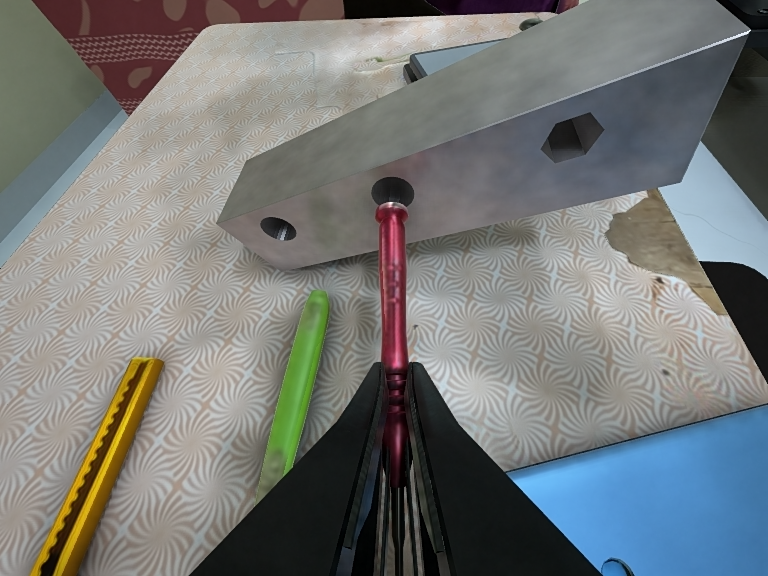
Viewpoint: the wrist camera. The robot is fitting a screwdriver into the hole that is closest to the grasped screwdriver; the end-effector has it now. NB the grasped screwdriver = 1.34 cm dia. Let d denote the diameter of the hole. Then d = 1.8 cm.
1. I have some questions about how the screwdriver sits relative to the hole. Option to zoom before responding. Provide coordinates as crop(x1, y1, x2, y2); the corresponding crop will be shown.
crop(370, 170, 550, 350)
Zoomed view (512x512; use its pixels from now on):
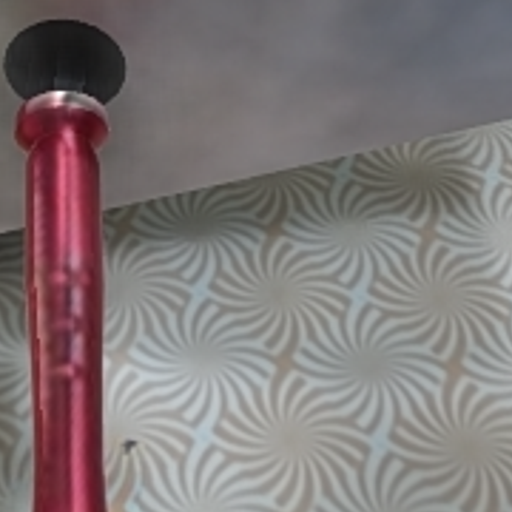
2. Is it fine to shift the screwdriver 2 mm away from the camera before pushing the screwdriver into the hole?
Not yet. That move goes the wrong way. Swing the screwdriver's rear end 5.7 deg left and 5.7 deg towards the camera, pivoting on its leading end. Move the screwdriver 2 mm towards the camera. Then slide it straight in.
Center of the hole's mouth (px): (64, 69)
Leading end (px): (61, 116)
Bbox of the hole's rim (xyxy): [3, 18, 126, 114]
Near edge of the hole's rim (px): (69, 19)
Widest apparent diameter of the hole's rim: 123 px
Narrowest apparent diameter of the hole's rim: 94 px
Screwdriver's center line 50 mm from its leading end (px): (68, 451)
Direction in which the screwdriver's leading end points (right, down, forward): [-0.01, -0.92, 0.40]
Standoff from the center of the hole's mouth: 7 mm
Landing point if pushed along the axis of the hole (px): (65, 80)
